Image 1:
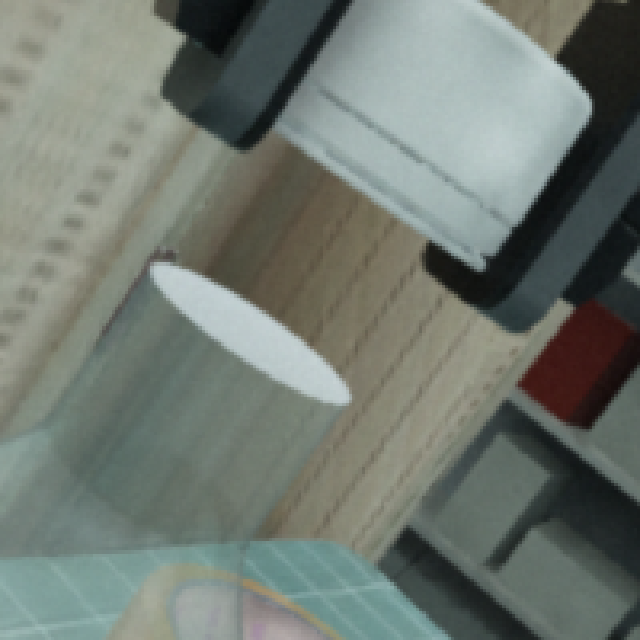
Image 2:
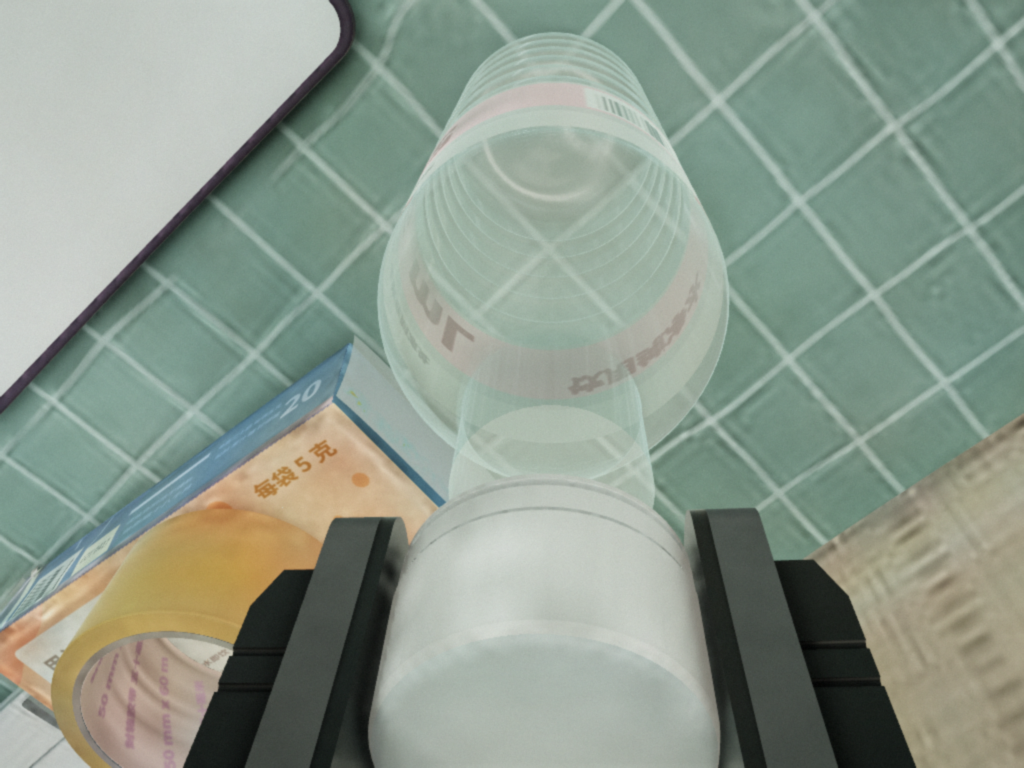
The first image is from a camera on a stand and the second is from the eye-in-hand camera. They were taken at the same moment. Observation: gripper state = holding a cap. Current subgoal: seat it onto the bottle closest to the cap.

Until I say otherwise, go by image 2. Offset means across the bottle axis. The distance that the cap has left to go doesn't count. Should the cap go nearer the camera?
No

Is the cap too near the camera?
Yes

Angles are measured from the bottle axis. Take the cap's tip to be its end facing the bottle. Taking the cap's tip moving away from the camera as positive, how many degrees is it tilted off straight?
-3.2°
